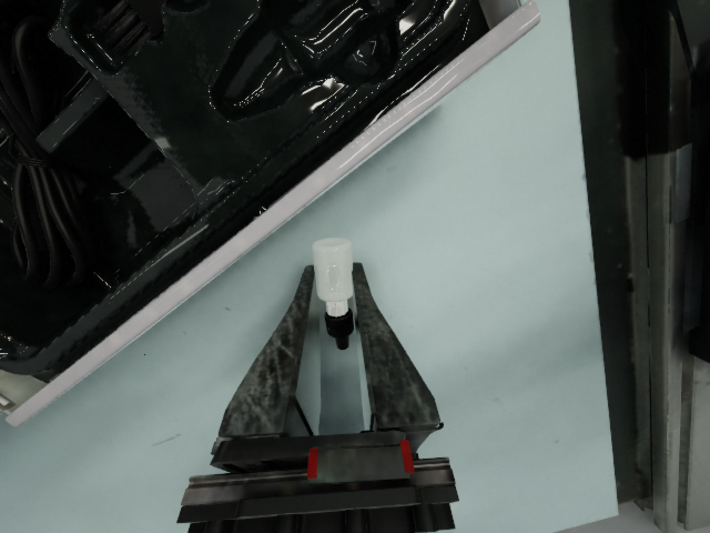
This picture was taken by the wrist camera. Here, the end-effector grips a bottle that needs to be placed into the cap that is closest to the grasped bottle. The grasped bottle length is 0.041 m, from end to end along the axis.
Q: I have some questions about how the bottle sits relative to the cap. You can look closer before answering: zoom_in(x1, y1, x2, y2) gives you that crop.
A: zoom_in(280, 230, 400, 350)
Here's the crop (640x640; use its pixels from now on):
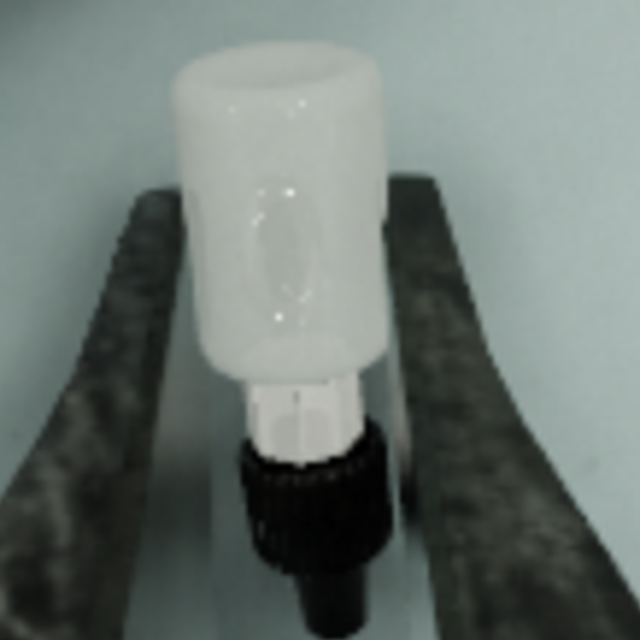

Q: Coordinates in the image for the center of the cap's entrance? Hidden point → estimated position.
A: (310, 440)

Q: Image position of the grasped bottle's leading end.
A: (305, 432)

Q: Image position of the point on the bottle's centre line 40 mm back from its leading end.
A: (275, 74)

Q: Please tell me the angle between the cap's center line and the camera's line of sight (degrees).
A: 62°

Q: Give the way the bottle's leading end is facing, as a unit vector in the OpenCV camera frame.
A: [0.05, 0.93, 0.37]

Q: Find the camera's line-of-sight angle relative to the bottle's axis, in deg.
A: 58°

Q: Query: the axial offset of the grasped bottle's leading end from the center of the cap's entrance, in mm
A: 1 mm

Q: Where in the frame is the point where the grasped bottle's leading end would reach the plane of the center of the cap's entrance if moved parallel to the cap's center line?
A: (307, 440)

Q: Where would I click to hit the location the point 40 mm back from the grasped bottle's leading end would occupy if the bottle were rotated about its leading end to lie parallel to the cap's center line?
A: (253, 69)

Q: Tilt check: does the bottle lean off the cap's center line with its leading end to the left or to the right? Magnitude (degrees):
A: left, 3°

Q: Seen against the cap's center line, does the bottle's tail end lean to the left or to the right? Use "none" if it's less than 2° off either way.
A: right

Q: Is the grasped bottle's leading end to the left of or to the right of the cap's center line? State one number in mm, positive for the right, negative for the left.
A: 0

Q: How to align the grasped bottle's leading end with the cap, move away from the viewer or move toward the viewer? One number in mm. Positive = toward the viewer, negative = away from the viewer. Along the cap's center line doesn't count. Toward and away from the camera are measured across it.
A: 0

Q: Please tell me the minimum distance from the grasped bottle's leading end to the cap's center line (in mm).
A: 0 mm

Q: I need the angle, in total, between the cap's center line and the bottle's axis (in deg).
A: 5°
